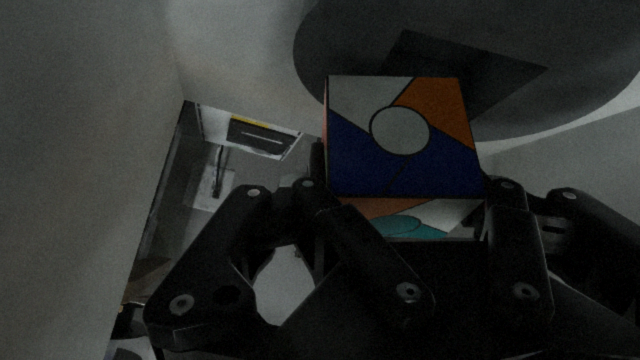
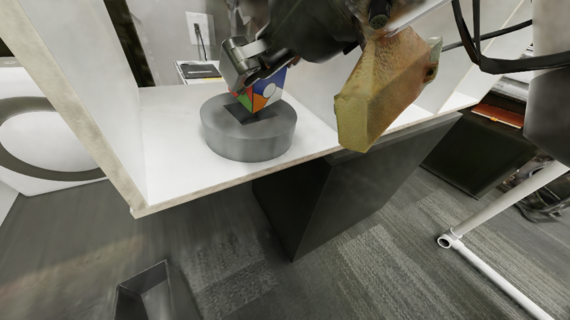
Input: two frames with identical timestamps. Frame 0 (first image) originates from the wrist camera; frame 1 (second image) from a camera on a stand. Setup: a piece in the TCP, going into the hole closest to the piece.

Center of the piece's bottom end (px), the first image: [380, 116]
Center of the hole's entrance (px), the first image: [440, 85]
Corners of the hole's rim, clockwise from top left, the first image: [403, 28], [550, 68], [466, 124], [361, 98]
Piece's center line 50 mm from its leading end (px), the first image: [389, 209]
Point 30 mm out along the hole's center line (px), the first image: [433, 147]
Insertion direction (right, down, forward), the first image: [0.19, -0.95, 0.23]
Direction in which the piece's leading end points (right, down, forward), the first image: [0.00, -0.89, 0.46]
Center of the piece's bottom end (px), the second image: [255, 94]
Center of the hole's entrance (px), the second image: [250, 110]
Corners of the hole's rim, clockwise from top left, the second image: [222, 105], [257, 98], [279, 115], [242, 125]
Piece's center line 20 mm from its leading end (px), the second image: [255, 83]
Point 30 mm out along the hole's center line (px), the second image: [251, 90]
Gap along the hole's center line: 11.8 mm
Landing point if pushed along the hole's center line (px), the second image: [255, 101]
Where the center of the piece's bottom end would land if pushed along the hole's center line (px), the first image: [383, 95]
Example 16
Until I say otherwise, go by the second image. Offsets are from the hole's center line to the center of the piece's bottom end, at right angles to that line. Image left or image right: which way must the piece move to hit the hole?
Image left
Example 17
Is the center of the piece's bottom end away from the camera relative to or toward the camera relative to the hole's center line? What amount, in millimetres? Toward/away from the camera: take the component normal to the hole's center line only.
Away, 28.3 mm
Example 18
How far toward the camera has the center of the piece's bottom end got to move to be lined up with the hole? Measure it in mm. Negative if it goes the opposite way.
28.3
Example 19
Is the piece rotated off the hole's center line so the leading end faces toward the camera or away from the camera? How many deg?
Away, 17 degrees
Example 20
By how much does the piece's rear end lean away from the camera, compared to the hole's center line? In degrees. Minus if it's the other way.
-17
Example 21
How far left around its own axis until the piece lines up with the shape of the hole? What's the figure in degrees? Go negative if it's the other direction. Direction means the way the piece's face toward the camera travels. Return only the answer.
8
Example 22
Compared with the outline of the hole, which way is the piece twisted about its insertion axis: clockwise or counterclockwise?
It's twisted counterclockwise.
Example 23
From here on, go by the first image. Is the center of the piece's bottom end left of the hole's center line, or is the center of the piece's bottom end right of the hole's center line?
Left
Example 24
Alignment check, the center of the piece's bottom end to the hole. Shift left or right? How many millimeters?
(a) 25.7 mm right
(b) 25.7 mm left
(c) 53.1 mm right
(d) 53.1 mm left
a
